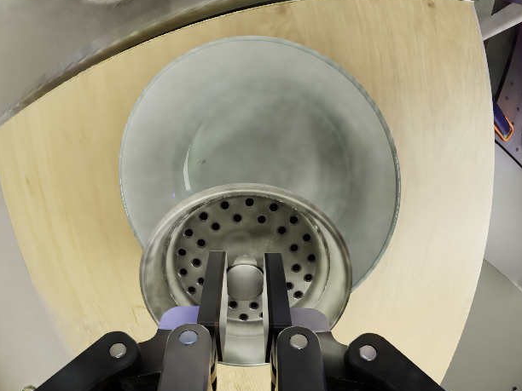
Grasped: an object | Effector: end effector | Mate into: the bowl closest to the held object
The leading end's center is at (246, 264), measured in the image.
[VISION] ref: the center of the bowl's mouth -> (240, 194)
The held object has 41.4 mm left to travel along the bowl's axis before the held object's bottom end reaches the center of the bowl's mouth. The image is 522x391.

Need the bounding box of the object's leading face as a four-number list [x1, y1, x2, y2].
[174, 192, 319, 321]
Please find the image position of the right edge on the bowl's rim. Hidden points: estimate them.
(395, 211)
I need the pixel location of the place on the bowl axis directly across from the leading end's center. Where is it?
(211, 217)
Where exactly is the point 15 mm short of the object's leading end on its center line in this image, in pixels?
(245, 283)
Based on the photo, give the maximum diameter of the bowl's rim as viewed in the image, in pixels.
286
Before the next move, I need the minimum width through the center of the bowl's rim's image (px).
267
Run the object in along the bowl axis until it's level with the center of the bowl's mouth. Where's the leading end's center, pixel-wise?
(266, 231)
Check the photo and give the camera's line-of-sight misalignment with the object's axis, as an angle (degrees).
28
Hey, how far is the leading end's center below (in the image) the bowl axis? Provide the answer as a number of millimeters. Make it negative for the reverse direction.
20.3
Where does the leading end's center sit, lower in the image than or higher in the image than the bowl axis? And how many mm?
20.3 mm lower
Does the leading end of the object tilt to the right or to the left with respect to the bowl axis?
left
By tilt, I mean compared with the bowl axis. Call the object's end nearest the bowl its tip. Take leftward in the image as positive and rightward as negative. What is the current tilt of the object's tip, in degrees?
16°
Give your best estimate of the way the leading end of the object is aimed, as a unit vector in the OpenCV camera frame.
[0.07, -0.35, 0.93]
